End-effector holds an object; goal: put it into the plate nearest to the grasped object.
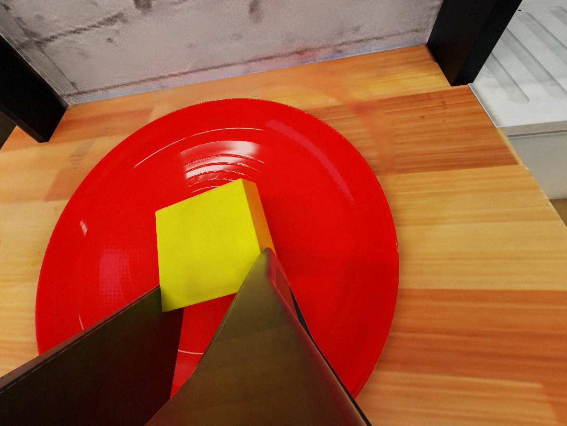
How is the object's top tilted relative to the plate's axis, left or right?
left

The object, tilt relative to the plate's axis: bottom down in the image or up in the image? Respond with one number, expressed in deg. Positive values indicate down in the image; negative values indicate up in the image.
-7

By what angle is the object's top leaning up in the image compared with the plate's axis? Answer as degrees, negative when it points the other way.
-7

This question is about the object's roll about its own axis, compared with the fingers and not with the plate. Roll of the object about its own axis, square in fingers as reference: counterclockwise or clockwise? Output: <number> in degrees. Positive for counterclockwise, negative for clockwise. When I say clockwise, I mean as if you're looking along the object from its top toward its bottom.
-1

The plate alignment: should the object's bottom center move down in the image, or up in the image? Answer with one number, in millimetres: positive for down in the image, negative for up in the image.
-9.8

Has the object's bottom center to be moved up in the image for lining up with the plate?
yes

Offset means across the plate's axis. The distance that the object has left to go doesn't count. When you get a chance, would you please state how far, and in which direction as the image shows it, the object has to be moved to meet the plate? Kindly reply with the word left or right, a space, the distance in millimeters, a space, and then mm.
left 17.5 mm

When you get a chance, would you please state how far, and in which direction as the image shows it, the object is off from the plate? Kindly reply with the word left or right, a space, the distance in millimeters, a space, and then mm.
right 17.5 mm

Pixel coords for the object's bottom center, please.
(226, 233)

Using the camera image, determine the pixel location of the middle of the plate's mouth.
(197, 222)

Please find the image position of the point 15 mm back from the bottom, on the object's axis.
(212, 226)

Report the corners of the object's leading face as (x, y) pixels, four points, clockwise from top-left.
(184, 209), (255, 182), (279, 264), (194, 289)

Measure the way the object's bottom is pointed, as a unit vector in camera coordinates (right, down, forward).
[0.38, 0.40, 0.84]

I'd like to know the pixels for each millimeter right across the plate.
1.8

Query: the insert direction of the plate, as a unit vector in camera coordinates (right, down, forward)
[0.24, 0.53, 0.81]

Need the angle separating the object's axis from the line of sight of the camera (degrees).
26

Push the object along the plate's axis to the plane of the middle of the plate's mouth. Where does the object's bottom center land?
(229, 237)

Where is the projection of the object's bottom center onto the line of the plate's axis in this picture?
(193, 218)

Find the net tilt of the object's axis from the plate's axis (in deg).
11
